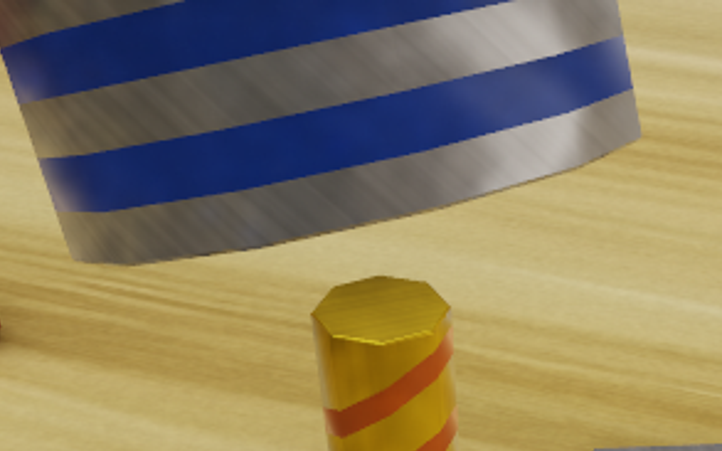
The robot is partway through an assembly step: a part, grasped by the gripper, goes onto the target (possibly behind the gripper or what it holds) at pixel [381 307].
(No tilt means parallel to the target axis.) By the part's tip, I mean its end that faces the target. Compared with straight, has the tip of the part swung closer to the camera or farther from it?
closer

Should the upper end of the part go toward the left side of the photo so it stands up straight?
No

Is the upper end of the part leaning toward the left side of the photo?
Yes
